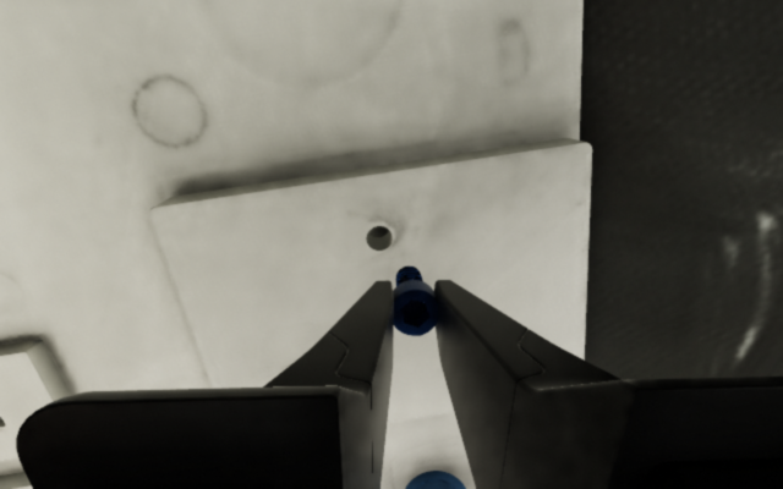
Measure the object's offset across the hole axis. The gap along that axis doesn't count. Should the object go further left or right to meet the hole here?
left
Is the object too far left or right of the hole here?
right
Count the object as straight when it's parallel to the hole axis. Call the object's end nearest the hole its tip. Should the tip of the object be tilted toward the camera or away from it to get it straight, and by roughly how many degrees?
Toward the camera, 7°
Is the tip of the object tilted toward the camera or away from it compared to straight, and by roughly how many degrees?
Away from the camera, 7°
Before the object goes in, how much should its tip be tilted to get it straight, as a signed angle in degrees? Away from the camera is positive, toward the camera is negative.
-7°
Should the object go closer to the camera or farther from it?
Closer
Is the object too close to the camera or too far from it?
Too far
